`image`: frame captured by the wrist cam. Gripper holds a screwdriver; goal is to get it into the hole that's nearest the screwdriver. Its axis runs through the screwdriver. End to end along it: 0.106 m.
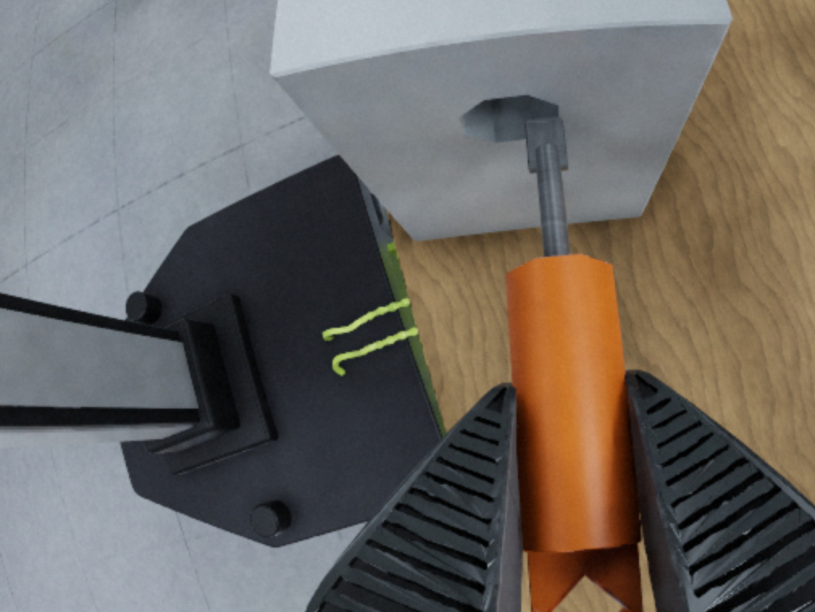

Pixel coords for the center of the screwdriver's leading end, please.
(543, 119)
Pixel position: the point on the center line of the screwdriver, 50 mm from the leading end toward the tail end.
(566, 350)
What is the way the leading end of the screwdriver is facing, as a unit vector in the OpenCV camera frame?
[-0.07, -0.94, 0.32]
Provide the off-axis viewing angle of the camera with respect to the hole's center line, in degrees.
63 deg
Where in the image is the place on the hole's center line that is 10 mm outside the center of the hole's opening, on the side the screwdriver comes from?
(514, 162)
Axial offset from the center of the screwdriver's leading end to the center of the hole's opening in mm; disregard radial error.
1.7 mm
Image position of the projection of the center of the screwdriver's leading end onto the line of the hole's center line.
(510, 127)
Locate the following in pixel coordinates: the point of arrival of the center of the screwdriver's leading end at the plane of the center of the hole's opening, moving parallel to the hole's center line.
(542, 112)
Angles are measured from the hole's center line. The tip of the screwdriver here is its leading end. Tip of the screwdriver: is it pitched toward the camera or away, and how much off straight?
Away, 11°
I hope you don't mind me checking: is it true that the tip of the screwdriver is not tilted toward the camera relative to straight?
Yes
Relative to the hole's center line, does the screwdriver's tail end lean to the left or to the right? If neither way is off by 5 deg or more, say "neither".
neither
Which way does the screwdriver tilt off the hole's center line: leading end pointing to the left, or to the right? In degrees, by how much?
Right, 1 deg
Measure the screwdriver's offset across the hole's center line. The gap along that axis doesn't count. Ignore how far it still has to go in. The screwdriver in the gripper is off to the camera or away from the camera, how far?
To the camera, 2.3 mm.
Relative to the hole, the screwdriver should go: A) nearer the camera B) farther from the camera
B
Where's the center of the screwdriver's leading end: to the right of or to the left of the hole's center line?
Right
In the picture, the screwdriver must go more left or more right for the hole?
More left
